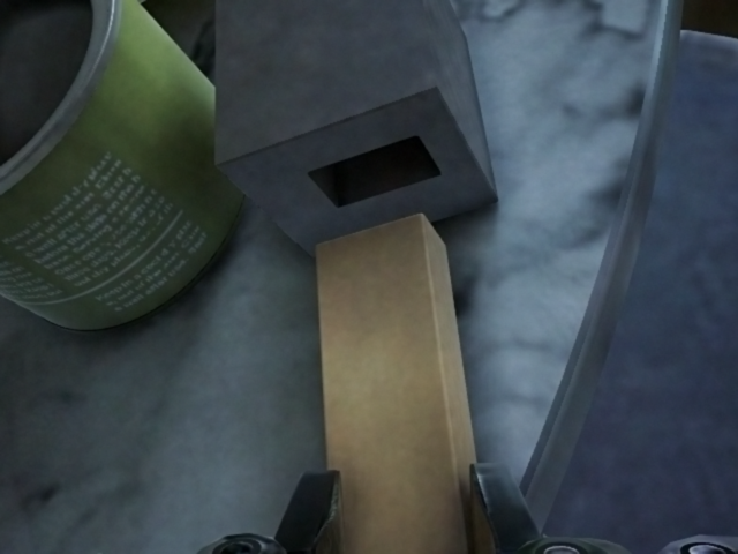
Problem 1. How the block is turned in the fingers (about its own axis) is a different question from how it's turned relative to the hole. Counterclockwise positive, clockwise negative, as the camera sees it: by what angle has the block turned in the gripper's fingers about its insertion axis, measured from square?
20°
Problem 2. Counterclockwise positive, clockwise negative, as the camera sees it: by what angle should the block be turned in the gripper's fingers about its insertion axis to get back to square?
-20°
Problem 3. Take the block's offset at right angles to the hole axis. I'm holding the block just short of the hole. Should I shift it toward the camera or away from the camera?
I should shift it toward the camera.
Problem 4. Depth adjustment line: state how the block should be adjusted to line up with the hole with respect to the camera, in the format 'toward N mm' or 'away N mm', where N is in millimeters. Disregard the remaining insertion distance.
toward 2 mm
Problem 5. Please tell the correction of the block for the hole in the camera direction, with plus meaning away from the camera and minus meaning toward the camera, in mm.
-2 mm
